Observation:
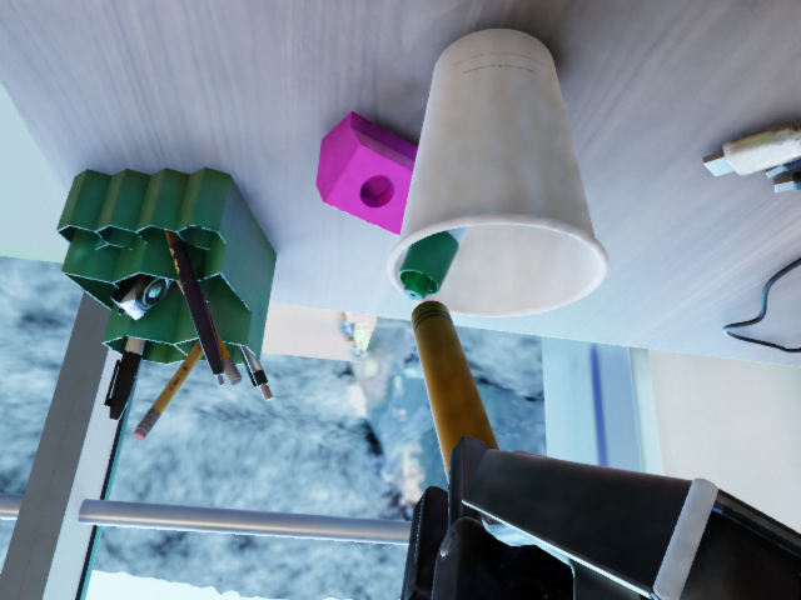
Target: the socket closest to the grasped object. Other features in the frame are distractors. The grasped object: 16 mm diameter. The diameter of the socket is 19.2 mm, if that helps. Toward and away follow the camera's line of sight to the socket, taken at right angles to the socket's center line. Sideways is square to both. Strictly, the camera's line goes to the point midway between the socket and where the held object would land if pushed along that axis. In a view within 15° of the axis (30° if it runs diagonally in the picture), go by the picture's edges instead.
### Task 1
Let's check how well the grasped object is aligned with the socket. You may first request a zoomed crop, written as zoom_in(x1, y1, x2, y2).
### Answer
zoom_in(240, 110, 630, 500)
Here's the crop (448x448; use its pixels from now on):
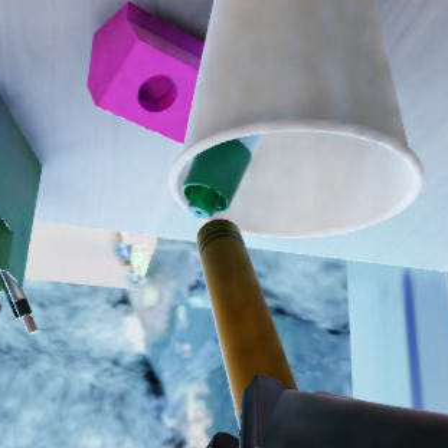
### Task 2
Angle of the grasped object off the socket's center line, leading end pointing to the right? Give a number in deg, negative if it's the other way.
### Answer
+5
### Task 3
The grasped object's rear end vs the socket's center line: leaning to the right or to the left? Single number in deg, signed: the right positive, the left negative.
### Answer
-5
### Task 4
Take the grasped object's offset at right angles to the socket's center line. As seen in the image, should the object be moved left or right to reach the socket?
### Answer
Right
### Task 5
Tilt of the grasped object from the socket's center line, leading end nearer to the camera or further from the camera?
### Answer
further
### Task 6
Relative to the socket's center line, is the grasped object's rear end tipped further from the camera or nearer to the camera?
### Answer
nearer
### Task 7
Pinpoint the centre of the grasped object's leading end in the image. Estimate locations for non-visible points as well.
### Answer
(218, 238)
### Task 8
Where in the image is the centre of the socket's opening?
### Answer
(157, 93)
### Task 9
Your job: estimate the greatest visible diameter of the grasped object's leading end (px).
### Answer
45 px
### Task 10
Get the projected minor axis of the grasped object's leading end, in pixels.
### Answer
39 px
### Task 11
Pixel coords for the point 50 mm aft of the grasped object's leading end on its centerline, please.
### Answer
(242, 318)
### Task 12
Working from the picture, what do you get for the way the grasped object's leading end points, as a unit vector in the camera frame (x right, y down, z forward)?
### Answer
[-0.09, -0.44, 0.90]
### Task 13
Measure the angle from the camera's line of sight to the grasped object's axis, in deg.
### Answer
29°
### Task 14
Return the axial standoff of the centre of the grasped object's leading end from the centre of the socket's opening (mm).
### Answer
101.8 mm
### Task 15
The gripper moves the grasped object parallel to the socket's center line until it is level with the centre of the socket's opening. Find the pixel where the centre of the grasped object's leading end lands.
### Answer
(143, 100)
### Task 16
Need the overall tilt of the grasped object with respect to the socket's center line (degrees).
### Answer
18°
